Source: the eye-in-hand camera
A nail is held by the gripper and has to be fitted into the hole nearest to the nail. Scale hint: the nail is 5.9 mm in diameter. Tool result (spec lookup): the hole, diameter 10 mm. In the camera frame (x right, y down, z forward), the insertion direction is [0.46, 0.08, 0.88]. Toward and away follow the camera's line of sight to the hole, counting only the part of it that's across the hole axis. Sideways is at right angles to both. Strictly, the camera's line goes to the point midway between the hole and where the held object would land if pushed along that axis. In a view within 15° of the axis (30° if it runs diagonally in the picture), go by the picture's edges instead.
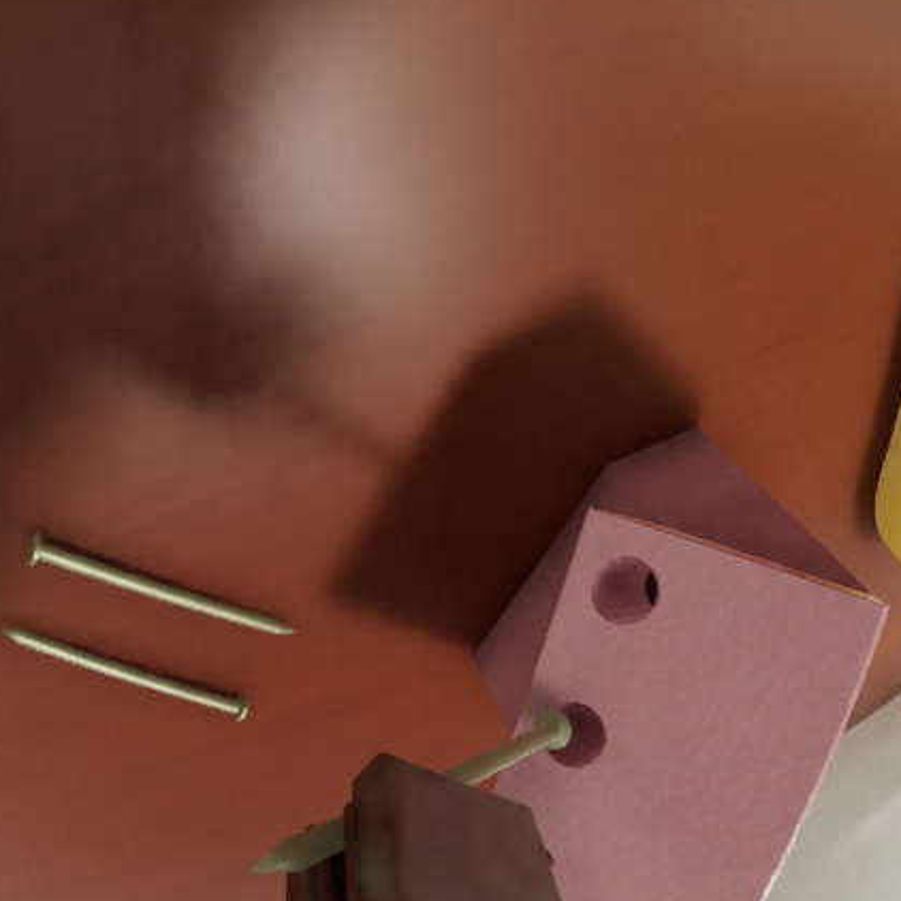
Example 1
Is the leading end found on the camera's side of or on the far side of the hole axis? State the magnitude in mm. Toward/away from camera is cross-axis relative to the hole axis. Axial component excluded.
far side, 2 mm

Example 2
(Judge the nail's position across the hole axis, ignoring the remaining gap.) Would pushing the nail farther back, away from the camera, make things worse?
Yes

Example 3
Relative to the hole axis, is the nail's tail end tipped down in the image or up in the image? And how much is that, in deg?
down, 1 deg

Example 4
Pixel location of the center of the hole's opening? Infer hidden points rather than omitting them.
[573, 735]

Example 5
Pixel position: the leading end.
[553, 728]

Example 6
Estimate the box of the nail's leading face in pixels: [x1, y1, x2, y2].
[535, 709, 572, 747]

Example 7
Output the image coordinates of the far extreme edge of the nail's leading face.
[537, 737]

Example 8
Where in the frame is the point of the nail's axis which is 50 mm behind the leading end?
[329, 838]

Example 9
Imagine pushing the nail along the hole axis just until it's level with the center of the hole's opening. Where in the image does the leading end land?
[555, 727]
